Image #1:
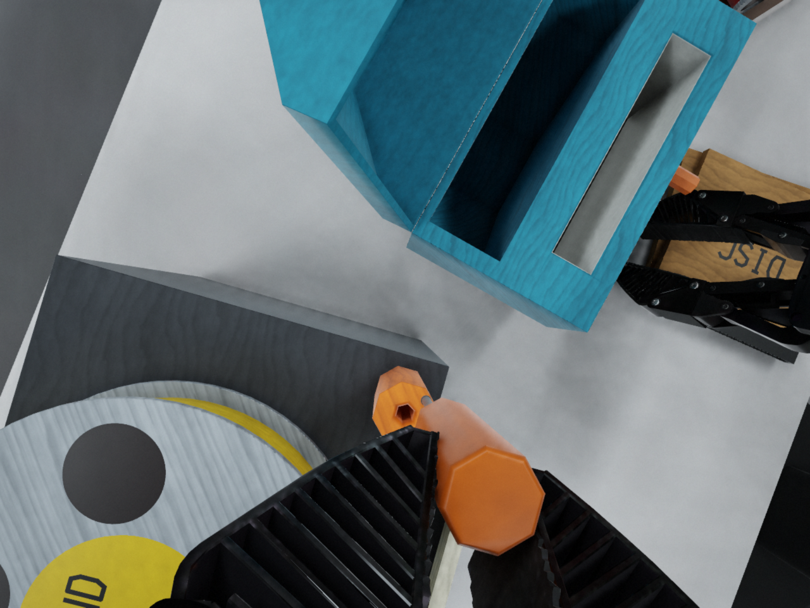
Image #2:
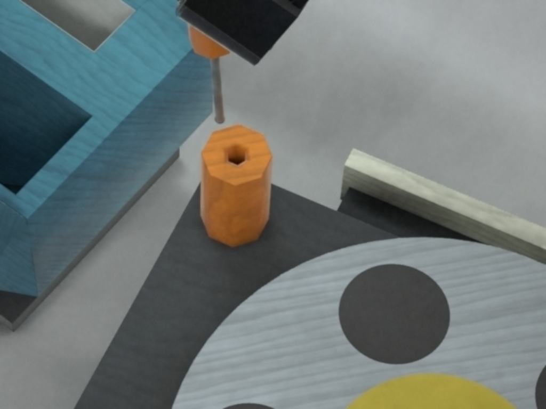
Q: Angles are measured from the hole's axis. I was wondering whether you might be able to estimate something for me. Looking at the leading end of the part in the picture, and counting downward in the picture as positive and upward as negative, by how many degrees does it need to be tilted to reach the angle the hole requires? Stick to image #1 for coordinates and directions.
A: -3°
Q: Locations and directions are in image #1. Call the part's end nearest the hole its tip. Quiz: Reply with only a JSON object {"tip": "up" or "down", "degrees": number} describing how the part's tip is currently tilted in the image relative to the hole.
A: {"tip": "down", "degrees": 3}
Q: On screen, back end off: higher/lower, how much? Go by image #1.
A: Higher, 3°
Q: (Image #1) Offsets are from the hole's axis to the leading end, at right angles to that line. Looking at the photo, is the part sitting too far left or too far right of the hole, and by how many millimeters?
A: Too far right, 7 mm
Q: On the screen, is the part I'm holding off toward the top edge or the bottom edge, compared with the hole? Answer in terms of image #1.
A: top
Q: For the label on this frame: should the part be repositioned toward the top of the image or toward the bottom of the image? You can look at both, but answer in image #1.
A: Bottom
